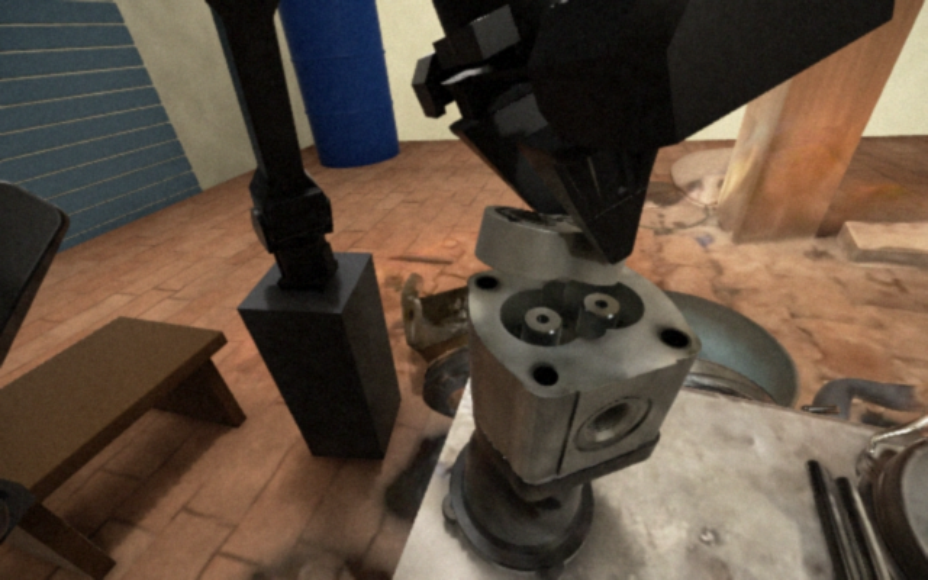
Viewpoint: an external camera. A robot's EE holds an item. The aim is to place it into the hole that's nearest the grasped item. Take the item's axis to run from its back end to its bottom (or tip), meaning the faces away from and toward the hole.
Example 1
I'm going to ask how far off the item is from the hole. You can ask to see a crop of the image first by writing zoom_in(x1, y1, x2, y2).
zoom_in(330, 110, 700, 480)
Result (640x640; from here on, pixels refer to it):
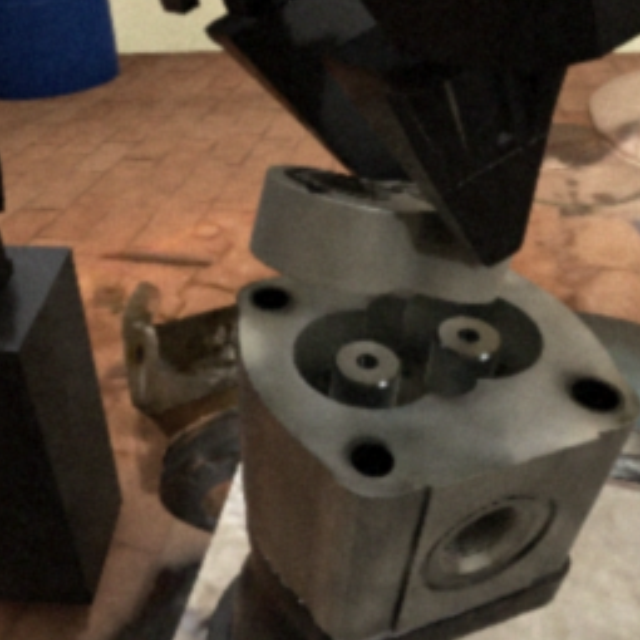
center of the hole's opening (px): [417, 342]
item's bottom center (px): [375, 270]
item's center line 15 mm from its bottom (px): [391, 219]
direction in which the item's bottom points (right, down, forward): [-0.21, 0.90, 0.37]
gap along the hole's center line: 21.1 mm
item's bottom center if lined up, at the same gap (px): [429, 283]
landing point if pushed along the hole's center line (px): [367, 328]
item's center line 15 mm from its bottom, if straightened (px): [381, 223]
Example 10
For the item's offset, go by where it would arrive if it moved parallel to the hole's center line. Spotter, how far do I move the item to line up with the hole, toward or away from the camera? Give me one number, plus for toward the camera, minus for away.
+2.6 mm
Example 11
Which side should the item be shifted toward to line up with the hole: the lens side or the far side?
the lens side
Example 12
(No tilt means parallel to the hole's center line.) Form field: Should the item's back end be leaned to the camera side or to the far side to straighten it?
The back end should be leaned 19° to the camera side.
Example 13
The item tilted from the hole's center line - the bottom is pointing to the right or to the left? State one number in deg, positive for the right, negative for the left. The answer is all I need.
-8
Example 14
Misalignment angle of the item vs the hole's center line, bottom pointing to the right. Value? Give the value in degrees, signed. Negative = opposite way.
-8
